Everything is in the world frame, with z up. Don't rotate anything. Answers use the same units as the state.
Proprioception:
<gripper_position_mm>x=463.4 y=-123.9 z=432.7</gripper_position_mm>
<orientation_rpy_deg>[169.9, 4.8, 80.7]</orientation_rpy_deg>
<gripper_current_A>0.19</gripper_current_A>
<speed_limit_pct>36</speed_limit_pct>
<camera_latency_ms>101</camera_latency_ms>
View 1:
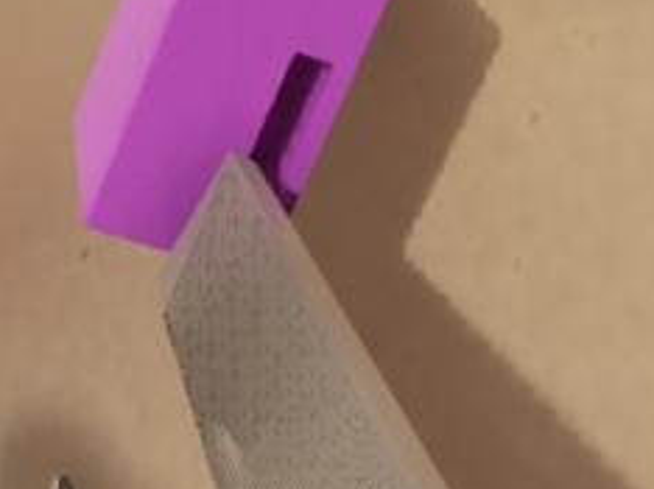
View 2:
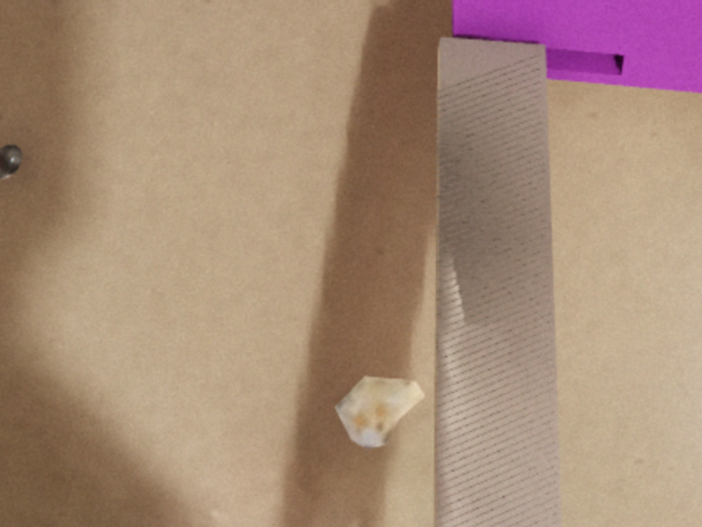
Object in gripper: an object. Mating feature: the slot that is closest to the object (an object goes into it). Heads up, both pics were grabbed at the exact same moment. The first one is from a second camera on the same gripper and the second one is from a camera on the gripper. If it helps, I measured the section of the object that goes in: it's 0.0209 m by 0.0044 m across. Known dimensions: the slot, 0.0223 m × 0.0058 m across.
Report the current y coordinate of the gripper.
-123.9
